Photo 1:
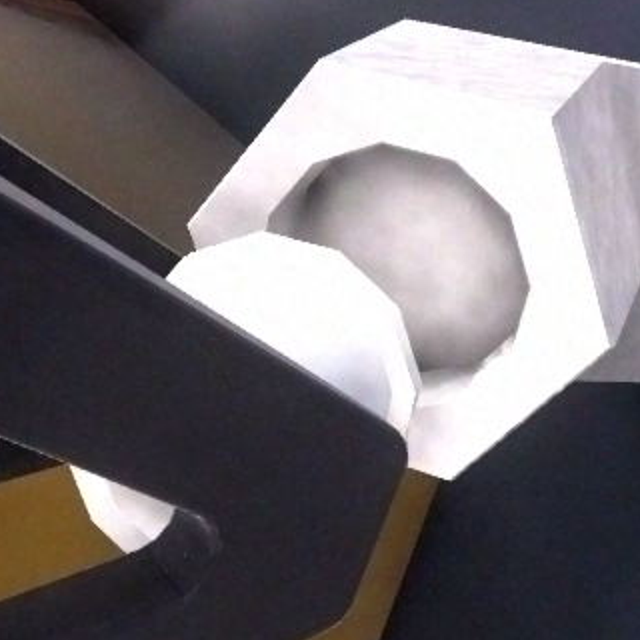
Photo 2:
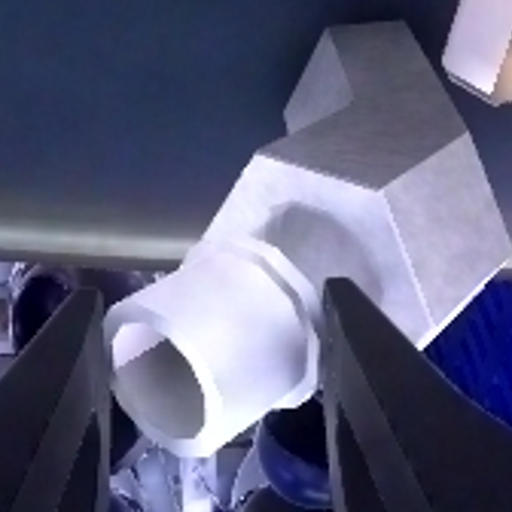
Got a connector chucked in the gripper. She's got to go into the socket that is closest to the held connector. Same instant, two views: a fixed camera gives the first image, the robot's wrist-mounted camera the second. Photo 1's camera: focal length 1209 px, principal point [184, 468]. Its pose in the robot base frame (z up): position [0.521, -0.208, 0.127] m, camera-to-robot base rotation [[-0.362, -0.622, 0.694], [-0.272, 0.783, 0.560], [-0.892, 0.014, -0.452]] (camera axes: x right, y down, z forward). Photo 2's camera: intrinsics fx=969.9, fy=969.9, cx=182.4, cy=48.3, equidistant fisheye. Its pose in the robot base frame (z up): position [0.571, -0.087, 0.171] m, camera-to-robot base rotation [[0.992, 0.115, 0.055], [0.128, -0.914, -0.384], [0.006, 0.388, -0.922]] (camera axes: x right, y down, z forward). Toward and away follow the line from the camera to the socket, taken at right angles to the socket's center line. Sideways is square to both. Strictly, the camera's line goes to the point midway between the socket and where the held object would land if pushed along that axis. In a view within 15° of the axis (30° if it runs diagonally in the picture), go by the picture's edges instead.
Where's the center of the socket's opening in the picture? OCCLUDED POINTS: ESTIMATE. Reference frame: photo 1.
[387, 283]

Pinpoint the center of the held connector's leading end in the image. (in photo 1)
[273, 378]

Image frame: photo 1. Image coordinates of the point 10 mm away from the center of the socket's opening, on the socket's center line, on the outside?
[352, 320]

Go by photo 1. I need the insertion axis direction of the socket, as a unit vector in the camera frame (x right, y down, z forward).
[0.42, -0.43, 0.80]

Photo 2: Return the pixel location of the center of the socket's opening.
[307, 282]

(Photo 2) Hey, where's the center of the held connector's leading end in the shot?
[256, 318]

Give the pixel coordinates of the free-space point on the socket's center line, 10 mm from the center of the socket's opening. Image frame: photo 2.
[265, 311]

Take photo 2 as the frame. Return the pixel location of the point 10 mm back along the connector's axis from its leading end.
[201, 354]

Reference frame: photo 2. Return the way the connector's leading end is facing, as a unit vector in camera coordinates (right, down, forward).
[0.70, -0.25, 0.67]

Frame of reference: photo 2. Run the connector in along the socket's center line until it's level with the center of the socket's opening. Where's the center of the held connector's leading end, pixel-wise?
[331, 267]

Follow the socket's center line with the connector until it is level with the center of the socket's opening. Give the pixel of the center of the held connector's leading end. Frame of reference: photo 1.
[340, 310]

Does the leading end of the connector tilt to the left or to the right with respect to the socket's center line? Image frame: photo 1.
left

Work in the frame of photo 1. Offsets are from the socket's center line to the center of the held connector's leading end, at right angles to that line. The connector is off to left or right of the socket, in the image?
Left

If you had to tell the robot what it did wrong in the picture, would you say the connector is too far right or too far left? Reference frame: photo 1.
I'd say it's too far left.

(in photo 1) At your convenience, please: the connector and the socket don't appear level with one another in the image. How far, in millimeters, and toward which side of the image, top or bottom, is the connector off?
Toward the bottom, 3 mm

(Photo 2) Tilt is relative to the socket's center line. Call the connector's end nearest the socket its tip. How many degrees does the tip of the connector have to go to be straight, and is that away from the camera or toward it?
4°, away from the camera

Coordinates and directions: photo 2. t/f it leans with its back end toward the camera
false
